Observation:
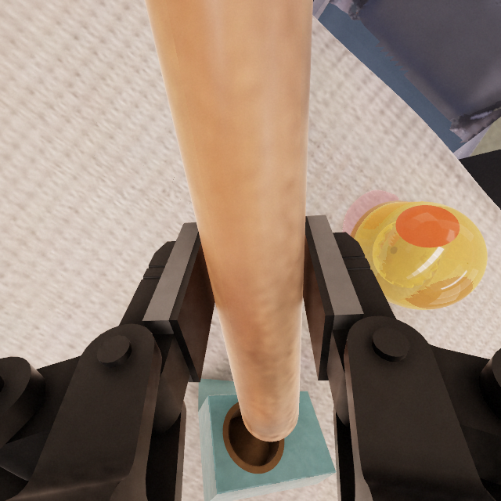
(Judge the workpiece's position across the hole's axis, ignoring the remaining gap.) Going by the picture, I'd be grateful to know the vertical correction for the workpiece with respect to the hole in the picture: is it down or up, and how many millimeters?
Down, 2.6 mm
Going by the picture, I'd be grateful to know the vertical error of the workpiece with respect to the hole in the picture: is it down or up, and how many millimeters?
Up, 2.6 mm
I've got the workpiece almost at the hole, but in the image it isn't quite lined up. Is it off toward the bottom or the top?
top
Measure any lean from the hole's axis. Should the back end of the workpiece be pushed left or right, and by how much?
Right, 26°
